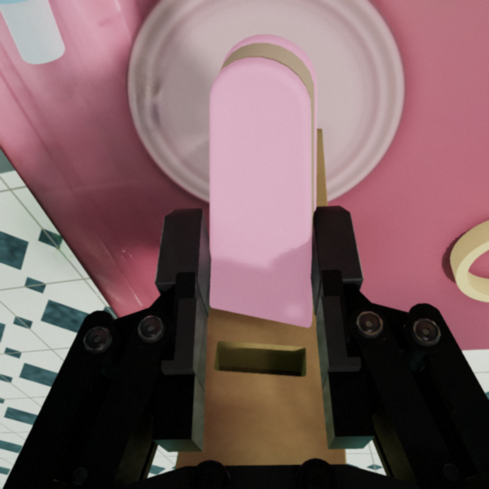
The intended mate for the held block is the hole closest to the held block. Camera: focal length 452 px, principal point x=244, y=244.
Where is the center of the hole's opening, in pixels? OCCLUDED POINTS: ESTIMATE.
x=260, y=358

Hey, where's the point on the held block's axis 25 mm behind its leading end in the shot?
x=263, y=256

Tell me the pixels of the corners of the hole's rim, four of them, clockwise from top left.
x=217, y=340, x=305, y=346, x=306, y=376, x=213, y=370

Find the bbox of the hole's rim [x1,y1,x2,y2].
[213, 340, 306, 376]

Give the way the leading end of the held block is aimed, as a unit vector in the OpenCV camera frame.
[0.02, 0.59, 0.81]

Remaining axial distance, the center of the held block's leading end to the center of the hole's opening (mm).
35.9 mm

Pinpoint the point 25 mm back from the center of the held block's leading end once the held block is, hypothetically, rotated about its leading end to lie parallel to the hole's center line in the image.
x=265, y=245

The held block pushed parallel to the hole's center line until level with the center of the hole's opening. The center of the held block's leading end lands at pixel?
x=259, y=366

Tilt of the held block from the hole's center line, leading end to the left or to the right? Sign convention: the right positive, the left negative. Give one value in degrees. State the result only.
0

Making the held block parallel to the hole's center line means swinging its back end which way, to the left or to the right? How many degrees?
0°

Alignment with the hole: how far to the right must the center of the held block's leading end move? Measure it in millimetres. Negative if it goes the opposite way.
+0.2

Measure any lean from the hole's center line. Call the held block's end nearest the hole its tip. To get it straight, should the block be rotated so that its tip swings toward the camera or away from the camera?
Toward the camera

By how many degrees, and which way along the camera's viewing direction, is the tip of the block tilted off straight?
8° away from the camera

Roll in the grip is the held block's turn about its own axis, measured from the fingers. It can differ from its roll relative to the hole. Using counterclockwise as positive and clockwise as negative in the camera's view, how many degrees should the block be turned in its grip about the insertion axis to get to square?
+14°

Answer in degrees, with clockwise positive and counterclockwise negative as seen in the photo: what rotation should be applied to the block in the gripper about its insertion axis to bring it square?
-14°

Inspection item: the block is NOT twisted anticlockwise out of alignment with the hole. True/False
True

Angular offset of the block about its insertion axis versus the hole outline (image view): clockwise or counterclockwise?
clockwise

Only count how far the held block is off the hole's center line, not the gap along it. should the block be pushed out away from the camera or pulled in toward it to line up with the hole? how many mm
pushed out away from the camera, 3.2 mm
